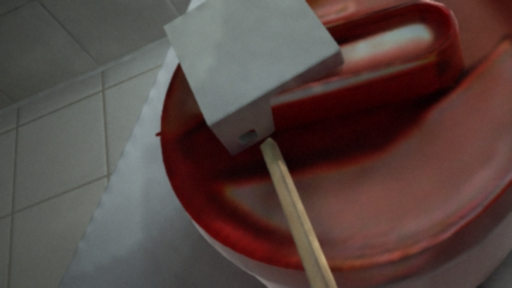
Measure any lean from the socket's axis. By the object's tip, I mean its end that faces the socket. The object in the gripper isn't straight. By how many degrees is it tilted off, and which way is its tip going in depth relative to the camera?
22.8°, tip away from the camera

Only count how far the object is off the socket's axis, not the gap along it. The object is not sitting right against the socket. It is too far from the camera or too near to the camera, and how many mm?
Too far from the camera, by 4.0 mm.

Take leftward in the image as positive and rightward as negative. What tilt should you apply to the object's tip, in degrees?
3.5°

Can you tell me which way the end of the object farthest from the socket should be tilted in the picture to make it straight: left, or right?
Right

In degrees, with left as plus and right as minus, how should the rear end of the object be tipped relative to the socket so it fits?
-3.5°

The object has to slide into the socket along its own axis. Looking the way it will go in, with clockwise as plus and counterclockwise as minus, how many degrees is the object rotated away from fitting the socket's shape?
-17.8°

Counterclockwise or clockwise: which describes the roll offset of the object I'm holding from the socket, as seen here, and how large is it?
Counterclockwise, 17.8°.

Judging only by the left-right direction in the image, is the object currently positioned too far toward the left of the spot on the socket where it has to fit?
No

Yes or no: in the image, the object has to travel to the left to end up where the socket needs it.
Yes

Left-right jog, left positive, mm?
4.3 mm
